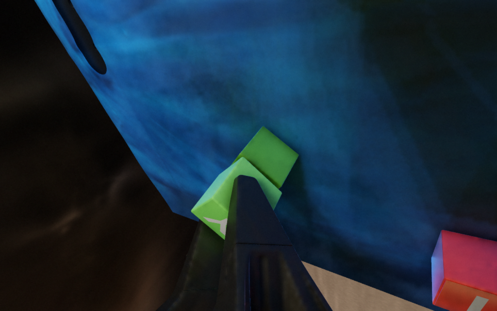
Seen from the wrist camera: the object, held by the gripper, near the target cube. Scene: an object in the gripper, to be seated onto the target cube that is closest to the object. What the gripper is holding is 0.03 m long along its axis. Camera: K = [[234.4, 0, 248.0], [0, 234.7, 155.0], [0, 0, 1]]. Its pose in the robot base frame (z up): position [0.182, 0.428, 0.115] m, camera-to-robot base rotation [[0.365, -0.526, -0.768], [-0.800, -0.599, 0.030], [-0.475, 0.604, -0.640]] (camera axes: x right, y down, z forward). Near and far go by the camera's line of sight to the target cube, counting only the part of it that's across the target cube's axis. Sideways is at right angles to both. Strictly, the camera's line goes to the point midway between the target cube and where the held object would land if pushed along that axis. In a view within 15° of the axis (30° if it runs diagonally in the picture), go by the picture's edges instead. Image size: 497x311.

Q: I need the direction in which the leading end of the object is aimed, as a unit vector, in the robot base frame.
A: [0.02, 0.03, -1.00]
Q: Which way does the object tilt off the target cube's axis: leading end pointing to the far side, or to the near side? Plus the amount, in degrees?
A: Near side, 1.1°
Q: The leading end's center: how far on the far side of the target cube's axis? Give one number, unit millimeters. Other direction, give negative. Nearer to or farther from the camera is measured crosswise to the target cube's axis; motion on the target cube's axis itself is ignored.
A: -3
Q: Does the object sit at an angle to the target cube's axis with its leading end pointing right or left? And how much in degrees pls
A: Left, 1.7°
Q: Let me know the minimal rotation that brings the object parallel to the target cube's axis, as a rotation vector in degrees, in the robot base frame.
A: [-2, 1, 0]
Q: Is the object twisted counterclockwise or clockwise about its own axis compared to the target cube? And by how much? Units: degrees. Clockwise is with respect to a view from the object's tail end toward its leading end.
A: Clockwise, 8.6°
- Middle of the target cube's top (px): (249, 181)
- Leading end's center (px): (249, 182)
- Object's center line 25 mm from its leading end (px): (227, 216)
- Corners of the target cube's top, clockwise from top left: (239, 153), (281, 187), (258, 204), (222, 176)
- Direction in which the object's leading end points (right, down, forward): [0.46, -0.63, 0.63]
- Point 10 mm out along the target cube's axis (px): (241, 192)
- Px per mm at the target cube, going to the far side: 1.0
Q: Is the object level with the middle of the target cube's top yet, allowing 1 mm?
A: No
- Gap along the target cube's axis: 3 mm
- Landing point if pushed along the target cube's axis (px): (251, 178)
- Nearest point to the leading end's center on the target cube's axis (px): (247, 185)
